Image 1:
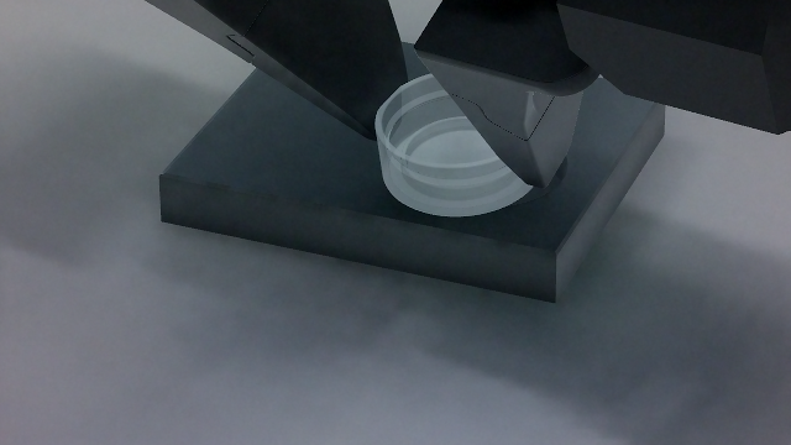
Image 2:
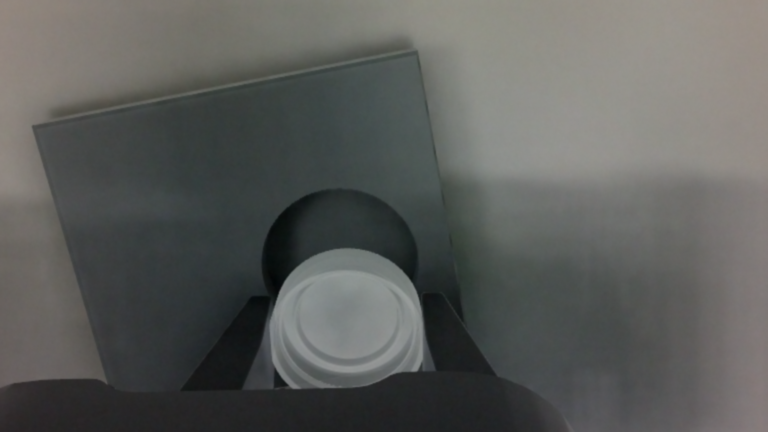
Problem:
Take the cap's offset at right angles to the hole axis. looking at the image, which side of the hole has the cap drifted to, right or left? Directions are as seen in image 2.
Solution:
right
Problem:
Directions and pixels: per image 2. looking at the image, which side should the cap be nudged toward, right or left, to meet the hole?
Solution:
left
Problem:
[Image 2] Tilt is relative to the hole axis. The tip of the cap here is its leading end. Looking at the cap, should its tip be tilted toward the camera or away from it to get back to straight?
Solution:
away
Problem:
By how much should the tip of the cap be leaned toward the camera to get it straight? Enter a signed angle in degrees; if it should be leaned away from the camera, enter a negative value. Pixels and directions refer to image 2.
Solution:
-8°
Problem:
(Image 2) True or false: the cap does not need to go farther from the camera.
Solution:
True
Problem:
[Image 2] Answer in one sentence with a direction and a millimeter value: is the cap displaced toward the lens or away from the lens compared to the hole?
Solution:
It is displaced 8.8 mm away from the lens.
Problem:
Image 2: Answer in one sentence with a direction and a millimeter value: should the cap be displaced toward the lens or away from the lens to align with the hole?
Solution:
It should be displaced 8.8 mm toward the lens.
